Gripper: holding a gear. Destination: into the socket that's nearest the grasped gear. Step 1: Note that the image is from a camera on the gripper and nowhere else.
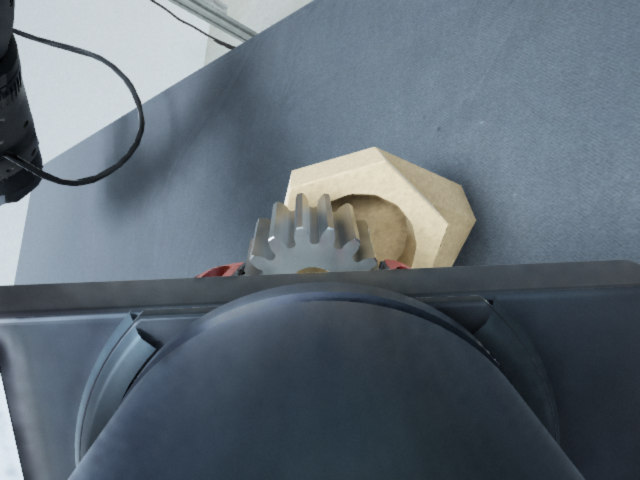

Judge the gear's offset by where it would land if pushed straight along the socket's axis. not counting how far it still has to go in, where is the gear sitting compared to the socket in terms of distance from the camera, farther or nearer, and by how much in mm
nearer, 7 mm
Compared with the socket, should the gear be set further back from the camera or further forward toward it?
Further back
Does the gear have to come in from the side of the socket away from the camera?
No
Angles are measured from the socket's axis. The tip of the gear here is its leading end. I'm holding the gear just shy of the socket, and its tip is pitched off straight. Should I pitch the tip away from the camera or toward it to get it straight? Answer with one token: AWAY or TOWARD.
AWAY
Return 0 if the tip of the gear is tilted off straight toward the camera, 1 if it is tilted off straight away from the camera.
0
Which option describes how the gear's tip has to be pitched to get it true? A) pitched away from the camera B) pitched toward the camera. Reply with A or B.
A
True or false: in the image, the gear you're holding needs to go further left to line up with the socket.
False
